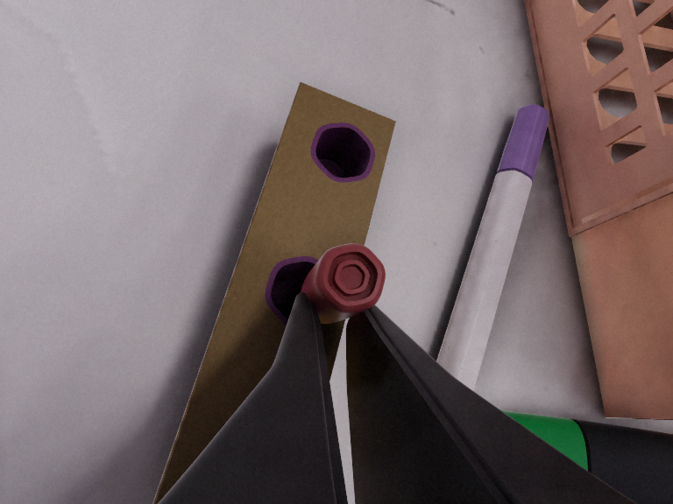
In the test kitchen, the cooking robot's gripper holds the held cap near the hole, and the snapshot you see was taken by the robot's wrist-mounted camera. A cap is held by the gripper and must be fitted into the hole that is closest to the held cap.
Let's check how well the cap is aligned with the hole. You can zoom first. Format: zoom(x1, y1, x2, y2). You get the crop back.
zoom(200, 170, 420, 390)
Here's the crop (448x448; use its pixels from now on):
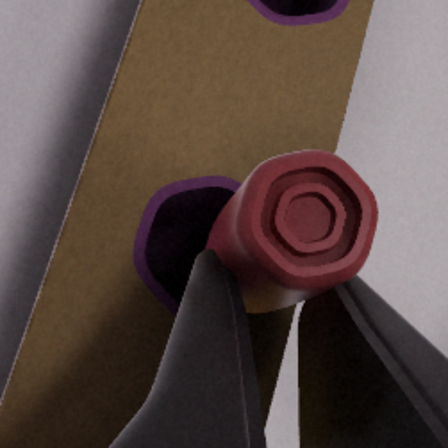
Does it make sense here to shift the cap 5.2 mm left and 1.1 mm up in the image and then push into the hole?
No. Swing the cap's tail end 7.5° right and 5.7° up in the image, pivoting on its leading end. Then make that move, and push it straight in.
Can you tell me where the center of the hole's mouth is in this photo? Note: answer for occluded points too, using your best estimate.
(209, 247)
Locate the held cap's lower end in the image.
(260, 256)
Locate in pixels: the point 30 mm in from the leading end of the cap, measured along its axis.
(310, 217)
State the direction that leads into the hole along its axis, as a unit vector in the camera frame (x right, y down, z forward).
[-0.28, 0.28, 0.92]
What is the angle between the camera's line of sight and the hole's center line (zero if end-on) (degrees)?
17.4°
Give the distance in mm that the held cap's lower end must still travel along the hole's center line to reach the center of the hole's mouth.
2.4 mm
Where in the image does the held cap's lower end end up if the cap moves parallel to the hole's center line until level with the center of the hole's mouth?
(255, 260)
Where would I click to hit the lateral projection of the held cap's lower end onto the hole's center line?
(214, 243)
